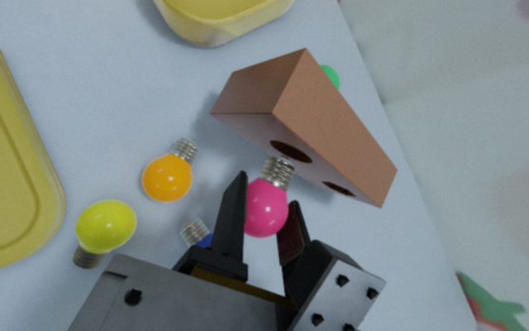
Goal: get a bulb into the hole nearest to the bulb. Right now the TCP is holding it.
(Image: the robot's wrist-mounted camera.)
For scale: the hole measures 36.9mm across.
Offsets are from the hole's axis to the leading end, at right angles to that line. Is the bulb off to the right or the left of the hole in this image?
The left
